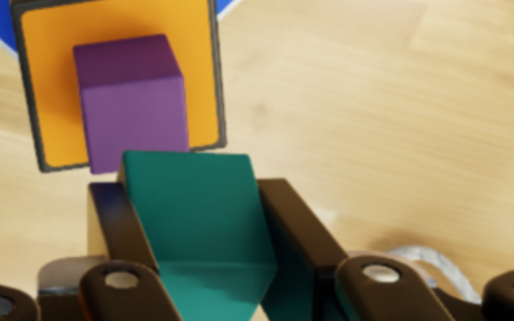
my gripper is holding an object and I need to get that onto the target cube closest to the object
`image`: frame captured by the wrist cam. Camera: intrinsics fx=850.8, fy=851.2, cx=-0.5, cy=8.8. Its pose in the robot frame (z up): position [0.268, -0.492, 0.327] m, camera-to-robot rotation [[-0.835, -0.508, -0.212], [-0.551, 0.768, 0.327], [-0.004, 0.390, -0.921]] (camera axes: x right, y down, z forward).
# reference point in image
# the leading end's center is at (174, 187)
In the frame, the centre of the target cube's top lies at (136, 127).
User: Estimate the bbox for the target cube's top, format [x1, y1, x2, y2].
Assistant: [78, 75, 191, 177]
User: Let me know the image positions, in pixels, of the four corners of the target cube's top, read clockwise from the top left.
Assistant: (78, 89), (184, 75), (191, 165), (90, 177)
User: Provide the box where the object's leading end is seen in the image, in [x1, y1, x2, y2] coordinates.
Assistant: [104, 147, 250, 223]
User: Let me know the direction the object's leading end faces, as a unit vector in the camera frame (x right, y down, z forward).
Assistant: [0.00, -0.68, 0.73]
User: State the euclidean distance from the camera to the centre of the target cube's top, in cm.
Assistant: 21.3 cm
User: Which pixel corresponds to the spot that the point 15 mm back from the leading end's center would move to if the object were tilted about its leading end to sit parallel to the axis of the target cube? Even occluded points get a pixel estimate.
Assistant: (188, 233)
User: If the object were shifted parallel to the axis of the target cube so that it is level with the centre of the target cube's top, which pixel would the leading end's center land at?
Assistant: (148, 106)
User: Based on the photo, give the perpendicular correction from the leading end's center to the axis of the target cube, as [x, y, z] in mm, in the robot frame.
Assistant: [-1.1, 6.3, 0.0]
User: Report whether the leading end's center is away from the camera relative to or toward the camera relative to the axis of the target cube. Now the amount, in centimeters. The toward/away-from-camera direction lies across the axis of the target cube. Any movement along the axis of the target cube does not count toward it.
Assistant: 0.48 cm toward
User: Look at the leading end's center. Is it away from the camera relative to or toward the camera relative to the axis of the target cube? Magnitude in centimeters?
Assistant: 0.48 cm toward
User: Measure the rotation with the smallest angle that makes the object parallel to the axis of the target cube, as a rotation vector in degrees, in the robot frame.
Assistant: [17, 11, 0]
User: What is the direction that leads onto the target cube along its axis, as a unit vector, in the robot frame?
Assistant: [0.00, 0.00, -1.00]
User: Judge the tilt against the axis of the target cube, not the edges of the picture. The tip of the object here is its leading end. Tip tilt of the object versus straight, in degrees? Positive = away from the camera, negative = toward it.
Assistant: -19°
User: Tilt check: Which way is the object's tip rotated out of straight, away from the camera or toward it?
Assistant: The tip is rotated 19° toward the camera.
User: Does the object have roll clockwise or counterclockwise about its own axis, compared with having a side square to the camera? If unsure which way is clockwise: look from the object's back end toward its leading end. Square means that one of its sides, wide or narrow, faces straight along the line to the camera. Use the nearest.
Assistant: Clockwise
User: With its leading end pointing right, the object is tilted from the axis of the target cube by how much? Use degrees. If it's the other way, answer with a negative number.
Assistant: 6
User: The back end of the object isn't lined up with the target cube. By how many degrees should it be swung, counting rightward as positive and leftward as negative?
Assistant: +6°
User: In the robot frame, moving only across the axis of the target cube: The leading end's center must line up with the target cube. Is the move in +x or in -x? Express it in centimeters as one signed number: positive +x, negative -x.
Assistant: -0.11
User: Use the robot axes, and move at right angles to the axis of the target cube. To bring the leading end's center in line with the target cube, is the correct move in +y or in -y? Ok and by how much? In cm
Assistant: 0.63 cm +y
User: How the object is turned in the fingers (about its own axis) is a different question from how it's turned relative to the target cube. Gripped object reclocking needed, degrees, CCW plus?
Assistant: +5°
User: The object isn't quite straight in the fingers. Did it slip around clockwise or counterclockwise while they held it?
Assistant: It slipped around clockwise, 5 degrees.
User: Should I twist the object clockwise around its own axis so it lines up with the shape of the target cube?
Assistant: No
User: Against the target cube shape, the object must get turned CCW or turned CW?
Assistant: CCW
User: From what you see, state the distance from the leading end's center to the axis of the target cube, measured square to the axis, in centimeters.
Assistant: 0.64
